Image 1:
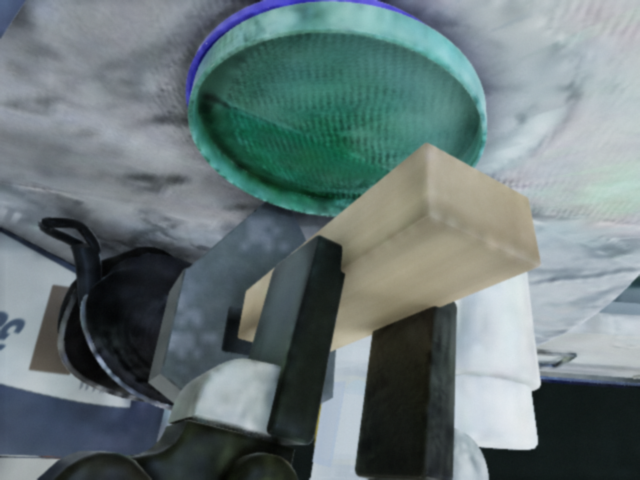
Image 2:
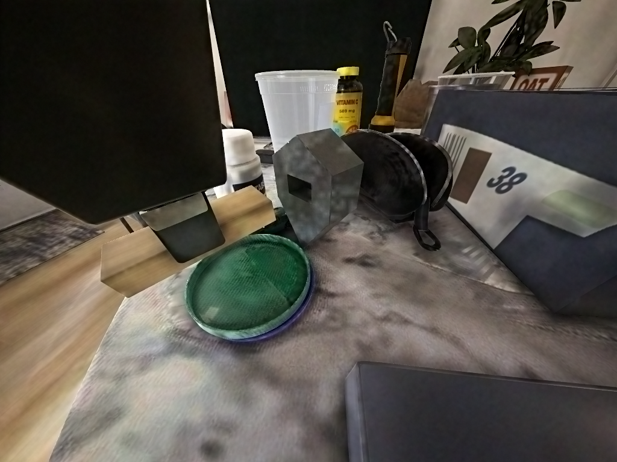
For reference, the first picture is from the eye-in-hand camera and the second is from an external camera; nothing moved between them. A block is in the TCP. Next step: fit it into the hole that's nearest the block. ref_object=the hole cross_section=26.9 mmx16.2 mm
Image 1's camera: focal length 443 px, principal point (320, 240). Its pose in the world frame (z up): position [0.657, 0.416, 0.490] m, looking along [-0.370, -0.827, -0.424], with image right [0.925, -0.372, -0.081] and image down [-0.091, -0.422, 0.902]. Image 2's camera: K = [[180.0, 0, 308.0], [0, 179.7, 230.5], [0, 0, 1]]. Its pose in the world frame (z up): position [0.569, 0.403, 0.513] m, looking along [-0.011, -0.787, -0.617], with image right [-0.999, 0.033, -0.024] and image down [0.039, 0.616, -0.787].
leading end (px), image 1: (280, 324)
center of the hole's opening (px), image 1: (260, 334)
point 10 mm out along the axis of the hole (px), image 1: (270, 329)
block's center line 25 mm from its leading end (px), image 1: (324, 299)
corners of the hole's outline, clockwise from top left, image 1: (229, 305), (296, 319), (292, 362), (221, 350)
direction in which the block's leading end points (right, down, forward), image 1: [-0.51, 0.41, 0.76]
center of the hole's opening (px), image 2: (299, 188)
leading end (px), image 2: (263, 202)
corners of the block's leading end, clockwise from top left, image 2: (251, 184), (272, 200), (276, 220), (257, 203)
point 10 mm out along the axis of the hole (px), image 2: (288, 193)
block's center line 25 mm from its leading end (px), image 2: (225, 219)
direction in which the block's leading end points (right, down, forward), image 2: [0.77, -0.47, 0.43]
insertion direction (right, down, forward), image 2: [0.72, -0.44, 0.53]
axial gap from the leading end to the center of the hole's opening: 33.5 mm
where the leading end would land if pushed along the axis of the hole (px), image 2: (303, 185)
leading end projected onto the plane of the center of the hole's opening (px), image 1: (246, 342)

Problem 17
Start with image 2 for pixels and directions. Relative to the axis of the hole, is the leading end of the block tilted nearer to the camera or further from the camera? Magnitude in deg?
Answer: 6 degrees nearer

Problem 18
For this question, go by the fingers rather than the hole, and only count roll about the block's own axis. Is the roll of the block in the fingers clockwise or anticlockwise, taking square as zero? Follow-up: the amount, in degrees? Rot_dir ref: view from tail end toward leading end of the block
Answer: 5 degrees anticlockwise

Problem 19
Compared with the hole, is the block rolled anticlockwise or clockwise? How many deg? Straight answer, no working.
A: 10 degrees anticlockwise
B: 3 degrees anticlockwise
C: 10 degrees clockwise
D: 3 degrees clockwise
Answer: D

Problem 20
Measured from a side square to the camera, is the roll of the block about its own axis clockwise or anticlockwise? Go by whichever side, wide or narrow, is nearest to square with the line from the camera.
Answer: clockwise

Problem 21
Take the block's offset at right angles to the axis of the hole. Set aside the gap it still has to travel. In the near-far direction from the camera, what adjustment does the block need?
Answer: Move it farther from the camera.
